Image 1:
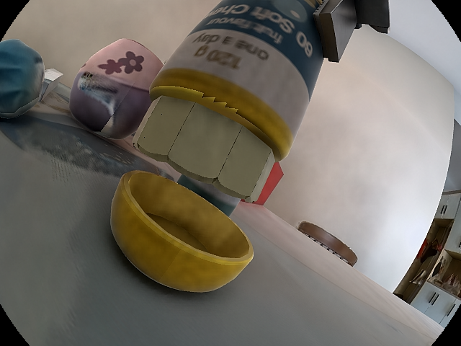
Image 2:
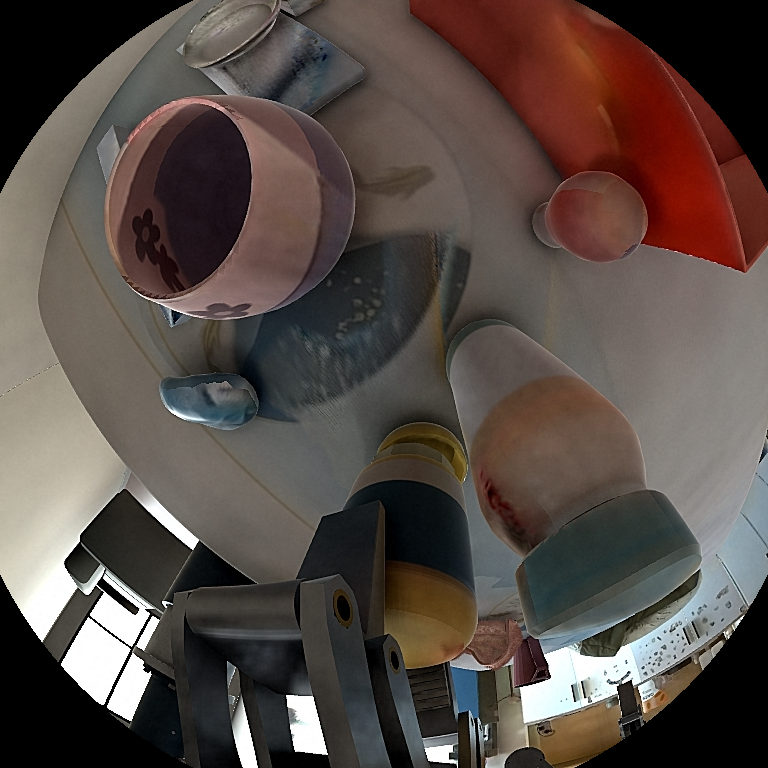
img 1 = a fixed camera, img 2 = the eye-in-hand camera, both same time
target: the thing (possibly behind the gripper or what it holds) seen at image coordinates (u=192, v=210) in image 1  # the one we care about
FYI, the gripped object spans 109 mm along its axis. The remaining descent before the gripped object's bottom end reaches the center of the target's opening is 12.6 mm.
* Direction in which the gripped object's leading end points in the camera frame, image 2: [0.15, -0.26, 0.95]
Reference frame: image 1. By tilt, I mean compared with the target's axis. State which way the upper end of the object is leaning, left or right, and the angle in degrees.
Left, 7.0 degrees
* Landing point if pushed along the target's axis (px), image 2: (411, 467)
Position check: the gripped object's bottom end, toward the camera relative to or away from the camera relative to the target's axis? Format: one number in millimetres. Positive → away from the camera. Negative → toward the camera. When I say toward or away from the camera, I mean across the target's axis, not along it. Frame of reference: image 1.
+1
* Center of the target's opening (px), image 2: (420, 472)
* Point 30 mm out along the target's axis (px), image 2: (421, 506)
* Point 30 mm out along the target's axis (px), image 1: (232, 148)
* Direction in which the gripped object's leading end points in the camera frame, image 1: [-0.43, 0.90, -0.05]
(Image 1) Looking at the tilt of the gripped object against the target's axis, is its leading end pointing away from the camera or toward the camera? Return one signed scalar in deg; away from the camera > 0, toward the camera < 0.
-5.9
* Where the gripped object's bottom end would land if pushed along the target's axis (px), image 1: (176, 199)
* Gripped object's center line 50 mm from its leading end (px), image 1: (244, 75)
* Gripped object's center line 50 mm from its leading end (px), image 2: (402, 538)
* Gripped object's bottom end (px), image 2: (410, 480)
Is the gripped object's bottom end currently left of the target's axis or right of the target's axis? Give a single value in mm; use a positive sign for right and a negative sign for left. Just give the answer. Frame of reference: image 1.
-8
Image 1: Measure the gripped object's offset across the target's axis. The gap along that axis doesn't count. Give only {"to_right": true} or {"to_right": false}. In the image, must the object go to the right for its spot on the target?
{"to_right": true}
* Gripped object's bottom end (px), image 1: (192, 174)
